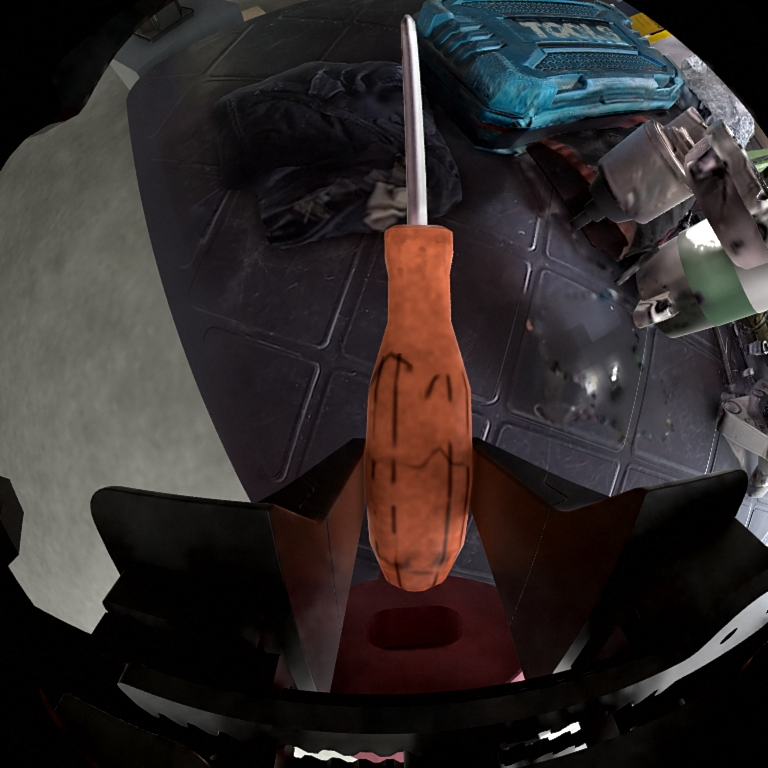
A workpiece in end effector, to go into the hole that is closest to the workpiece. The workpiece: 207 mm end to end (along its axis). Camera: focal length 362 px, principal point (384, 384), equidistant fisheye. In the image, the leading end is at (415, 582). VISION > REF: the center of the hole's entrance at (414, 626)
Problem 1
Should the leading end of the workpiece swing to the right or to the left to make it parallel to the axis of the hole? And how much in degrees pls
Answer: 3° right
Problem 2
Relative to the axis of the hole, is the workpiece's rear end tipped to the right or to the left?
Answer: Right
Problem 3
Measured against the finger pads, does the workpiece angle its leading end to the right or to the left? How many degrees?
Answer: 0°
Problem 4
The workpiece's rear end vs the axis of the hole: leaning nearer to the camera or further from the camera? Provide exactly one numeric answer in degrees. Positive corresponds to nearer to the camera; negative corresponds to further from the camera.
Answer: 8
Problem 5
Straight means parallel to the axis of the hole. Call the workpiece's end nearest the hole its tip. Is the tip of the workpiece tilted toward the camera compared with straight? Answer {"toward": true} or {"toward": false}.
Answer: {"toward": false}
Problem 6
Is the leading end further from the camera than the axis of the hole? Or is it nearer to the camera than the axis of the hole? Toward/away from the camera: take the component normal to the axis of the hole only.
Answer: Further
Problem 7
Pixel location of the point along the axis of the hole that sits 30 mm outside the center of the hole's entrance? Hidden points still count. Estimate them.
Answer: (411, 545)
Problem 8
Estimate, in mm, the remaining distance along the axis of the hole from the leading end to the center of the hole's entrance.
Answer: 13 mm
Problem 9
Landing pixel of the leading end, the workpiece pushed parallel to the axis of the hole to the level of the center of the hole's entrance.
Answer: (416, 612)
